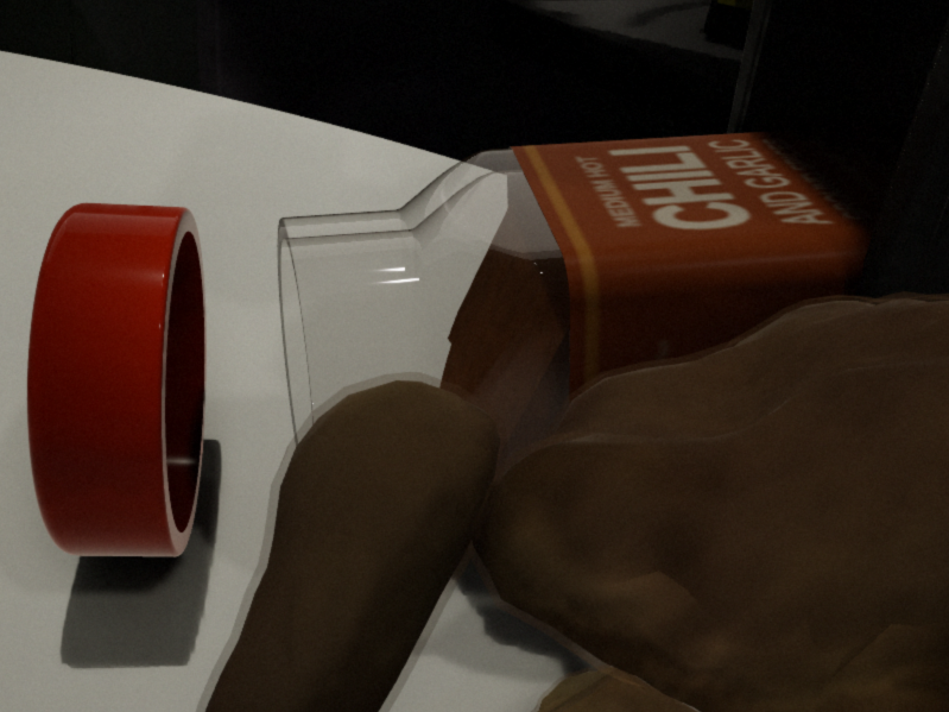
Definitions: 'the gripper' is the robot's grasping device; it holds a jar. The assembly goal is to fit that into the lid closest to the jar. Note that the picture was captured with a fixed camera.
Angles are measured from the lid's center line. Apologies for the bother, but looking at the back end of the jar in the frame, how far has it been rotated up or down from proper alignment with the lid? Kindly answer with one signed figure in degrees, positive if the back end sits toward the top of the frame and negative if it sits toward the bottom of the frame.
+7°

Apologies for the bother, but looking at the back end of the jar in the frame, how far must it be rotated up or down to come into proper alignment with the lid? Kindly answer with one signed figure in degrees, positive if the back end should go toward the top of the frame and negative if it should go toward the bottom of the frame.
-7°

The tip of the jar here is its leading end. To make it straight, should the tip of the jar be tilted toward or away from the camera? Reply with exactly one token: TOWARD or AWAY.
TOWARD

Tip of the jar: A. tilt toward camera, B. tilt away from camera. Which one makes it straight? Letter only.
A

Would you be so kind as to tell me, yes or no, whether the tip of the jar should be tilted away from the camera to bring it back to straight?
No

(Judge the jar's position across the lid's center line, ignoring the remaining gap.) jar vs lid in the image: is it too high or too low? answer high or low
high

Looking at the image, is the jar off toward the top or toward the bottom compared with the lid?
It's off toward the top of the image.

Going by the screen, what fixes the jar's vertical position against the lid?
Bring it lower

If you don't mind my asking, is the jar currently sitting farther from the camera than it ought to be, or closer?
closer

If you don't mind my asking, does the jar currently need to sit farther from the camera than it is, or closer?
farther

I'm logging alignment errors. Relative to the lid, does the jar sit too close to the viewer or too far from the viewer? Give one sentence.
It sits too close to the viewer.
